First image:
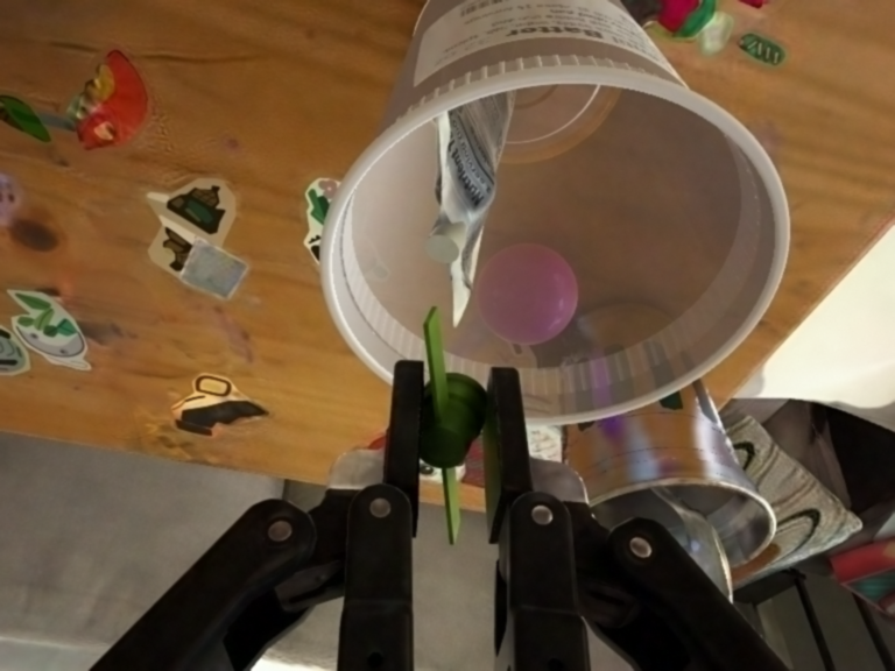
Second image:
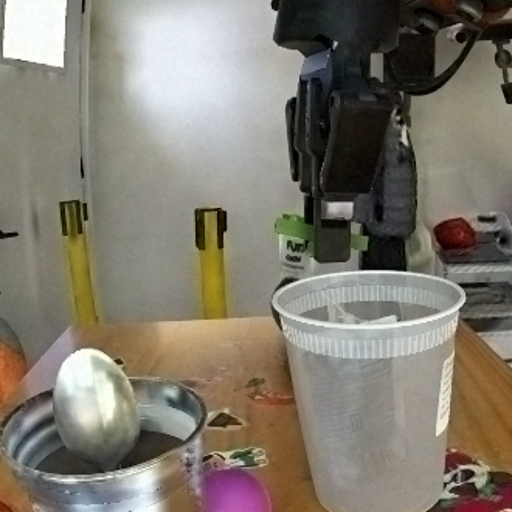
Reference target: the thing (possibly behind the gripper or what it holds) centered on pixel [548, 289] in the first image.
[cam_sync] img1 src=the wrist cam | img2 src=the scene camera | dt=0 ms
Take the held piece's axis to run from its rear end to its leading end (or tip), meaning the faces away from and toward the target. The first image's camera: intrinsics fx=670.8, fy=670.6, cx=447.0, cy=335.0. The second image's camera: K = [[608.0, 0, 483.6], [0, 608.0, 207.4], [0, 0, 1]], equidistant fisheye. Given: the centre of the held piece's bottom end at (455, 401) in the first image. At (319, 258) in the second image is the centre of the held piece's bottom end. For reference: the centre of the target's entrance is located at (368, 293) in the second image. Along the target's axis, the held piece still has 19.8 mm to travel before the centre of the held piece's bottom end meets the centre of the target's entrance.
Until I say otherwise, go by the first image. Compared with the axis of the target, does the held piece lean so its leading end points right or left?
Right
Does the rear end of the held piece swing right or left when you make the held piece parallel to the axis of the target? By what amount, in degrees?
9° right
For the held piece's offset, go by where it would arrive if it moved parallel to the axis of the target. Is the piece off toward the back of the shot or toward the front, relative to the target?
Toward the back
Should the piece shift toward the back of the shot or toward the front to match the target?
Toward the front
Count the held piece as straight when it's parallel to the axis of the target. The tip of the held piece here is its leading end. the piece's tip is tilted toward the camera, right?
no
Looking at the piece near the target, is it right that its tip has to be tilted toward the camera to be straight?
Yes
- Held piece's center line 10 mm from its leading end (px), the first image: (448, 423)
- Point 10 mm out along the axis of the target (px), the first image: (551, 316)
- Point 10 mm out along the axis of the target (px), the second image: (368, 277)
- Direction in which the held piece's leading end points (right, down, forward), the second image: [-0.12, 0.98, -0.16]
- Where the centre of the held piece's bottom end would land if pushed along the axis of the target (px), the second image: (321, 289)
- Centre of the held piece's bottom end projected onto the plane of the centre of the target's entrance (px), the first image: (456, 346)
